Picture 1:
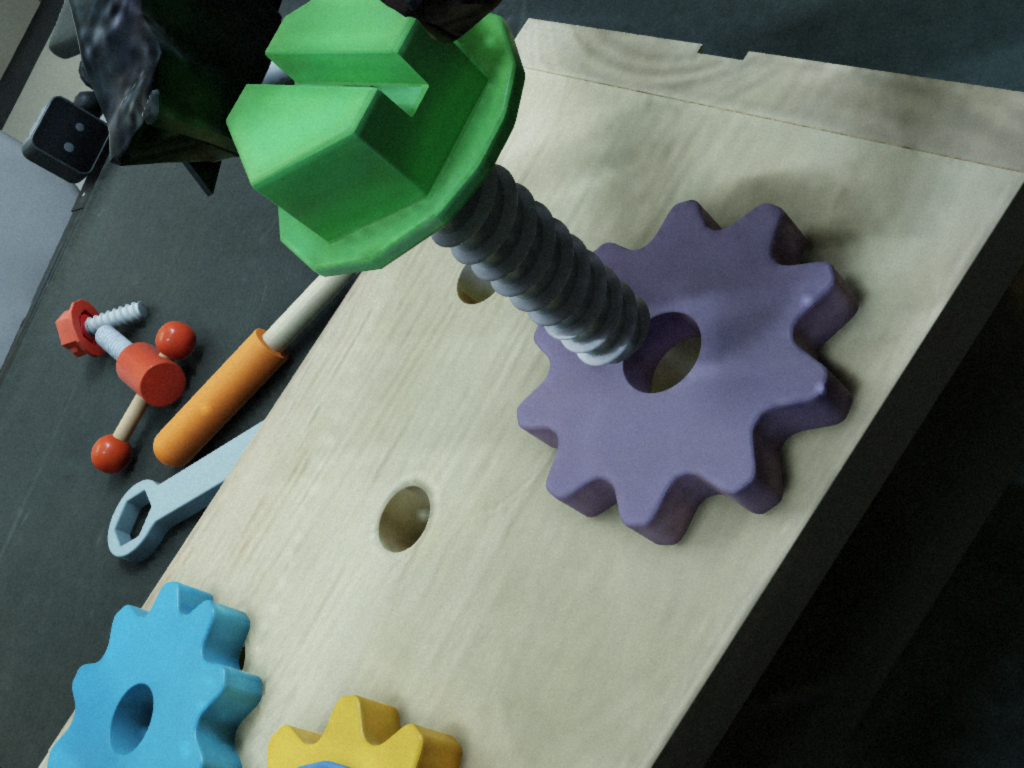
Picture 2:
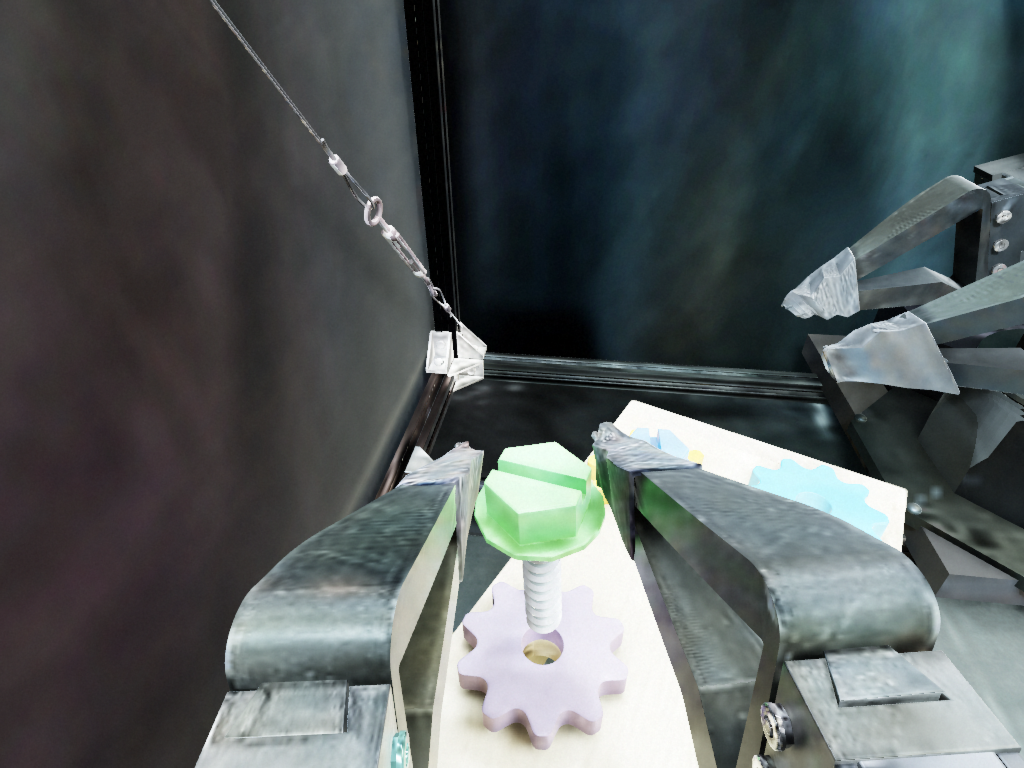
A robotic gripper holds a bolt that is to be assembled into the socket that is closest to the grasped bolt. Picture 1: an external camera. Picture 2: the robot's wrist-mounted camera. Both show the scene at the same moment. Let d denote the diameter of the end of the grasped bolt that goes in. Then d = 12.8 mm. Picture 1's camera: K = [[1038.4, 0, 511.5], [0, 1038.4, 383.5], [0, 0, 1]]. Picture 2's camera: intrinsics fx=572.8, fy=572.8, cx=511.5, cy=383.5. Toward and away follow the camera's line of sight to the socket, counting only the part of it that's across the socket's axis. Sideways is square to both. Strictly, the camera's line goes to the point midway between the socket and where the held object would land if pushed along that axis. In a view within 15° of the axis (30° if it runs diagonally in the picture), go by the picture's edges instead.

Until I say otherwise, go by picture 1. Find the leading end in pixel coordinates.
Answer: (617, 329)

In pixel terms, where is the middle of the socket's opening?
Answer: (660, 351)

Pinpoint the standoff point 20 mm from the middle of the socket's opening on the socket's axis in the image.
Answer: (584, 287)

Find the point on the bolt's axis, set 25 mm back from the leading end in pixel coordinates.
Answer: (514, 238)

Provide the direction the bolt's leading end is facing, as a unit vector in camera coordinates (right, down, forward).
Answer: [0.58, 0.41, 0.70]

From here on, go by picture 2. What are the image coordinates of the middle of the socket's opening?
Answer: (542, 644)

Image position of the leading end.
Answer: (543, 618)

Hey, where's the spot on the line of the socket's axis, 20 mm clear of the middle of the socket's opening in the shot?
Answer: (543, 606)

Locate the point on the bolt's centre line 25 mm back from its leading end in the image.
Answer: (541, 566)

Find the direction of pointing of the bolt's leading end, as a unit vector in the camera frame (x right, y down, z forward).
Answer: [0.05, 0.83, 0.56]

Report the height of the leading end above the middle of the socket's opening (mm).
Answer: 10.9 mm

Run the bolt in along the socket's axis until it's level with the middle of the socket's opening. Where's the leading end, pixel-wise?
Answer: (543, 638)

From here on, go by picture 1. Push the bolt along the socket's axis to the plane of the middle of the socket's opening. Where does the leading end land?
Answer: (657, 362)

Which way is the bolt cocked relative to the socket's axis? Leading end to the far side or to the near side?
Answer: Far side

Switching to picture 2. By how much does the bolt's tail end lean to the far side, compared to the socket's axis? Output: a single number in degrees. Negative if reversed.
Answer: 0
